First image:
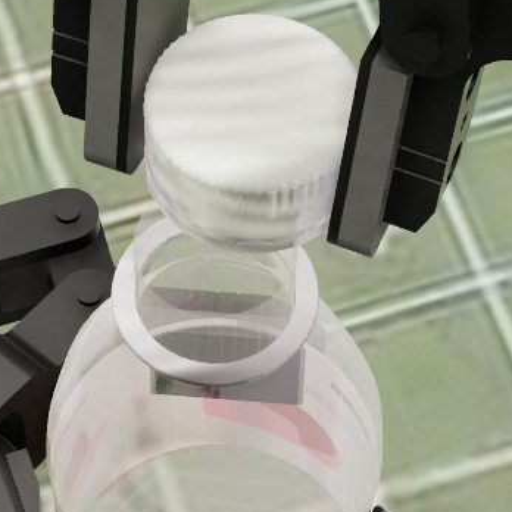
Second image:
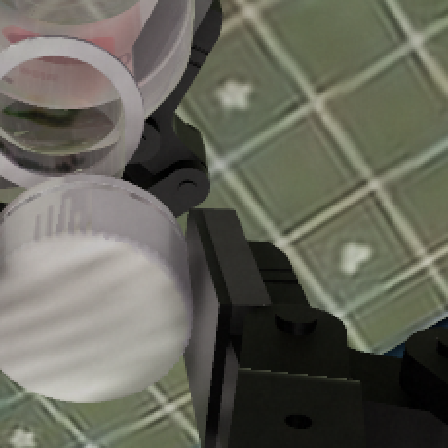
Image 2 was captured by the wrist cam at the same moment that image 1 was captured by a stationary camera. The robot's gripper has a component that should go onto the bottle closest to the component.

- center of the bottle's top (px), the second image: (55, 119)
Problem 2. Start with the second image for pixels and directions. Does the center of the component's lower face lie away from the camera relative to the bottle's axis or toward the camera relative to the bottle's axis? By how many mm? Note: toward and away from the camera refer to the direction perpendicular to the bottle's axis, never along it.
away, 2 mm
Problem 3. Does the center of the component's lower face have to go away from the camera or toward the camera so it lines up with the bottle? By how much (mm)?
toward, 2 mm
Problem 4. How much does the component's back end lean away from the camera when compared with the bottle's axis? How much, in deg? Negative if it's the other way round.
-1
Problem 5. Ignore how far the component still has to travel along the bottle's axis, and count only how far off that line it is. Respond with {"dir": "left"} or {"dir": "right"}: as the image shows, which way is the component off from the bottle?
{"dir": "right"}
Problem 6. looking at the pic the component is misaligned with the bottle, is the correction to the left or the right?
to the left
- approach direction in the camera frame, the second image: [0.06, -0.51, 0.86]
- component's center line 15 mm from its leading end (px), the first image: (255, 101)
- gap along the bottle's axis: 43 mm
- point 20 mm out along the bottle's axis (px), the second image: (51, 175)
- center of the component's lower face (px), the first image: (253, 163)
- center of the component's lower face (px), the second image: (86, 261)
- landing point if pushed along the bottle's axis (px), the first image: (248, 312)
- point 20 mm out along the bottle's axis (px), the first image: (216, 225)
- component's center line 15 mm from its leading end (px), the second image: (84, 321)
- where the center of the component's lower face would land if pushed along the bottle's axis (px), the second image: (88, 127)
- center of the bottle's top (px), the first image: (215, 292)
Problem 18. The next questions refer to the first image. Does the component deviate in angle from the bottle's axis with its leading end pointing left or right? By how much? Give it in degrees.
0 deg
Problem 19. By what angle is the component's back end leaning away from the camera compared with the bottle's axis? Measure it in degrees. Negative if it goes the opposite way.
1
